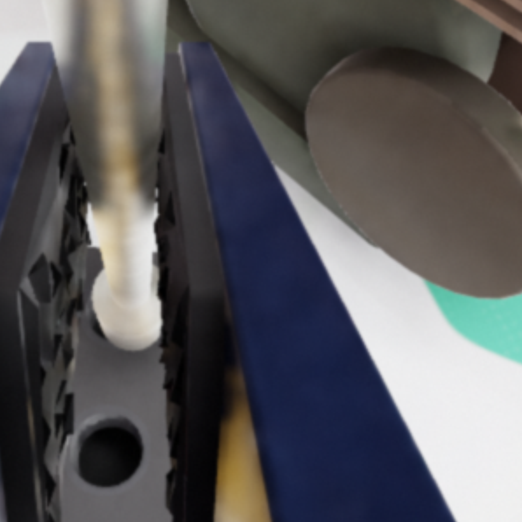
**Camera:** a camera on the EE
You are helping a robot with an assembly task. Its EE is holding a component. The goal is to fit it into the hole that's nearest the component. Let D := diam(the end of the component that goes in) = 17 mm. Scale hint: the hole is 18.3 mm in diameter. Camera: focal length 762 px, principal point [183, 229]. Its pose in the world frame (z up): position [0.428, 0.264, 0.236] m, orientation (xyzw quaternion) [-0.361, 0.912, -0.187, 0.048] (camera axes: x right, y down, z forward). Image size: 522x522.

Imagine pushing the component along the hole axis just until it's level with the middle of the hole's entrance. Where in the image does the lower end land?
[133, 324]

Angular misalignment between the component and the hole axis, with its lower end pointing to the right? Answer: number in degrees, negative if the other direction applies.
+1

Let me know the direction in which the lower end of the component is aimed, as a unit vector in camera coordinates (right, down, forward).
[-0.04, 0.25, 0.97]

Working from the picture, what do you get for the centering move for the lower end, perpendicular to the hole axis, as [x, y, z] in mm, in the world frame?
[5.5, -0.6, 0.0]

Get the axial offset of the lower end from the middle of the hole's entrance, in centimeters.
0.58

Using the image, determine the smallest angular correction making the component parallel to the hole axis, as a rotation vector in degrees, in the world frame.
[6, 5, 0]

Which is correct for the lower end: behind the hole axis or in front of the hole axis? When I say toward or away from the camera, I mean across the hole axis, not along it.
In front

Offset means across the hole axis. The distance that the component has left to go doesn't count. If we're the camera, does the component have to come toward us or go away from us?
away from us

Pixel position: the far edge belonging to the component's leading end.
[130, 286]

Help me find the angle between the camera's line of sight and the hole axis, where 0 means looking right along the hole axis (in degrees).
16

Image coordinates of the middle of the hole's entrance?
[120, 309]

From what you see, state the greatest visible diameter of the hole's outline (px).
69

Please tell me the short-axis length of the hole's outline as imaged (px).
64

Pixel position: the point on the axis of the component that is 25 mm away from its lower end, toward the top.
[130, 303]

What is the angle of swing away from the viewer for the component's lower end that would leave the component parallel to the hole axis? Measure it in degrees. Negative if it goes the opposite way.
-7

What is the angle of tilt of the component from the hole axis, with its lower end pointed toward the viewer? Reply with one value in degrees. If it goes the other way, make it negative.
-7

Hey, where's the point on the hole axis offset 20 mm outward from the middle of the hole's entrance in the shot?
[117, 286]

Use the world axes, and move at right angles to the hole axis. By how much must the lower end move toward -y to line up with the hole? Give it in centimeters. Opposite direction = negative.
+0.06

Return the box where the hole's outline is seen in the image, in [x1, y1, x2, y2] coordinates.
[85, 277, 154, 342]

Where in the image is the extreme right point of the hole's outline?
[154, 305]

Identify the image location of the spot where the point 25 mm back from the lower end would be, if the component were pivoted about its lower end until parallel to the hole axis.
[131, 289]
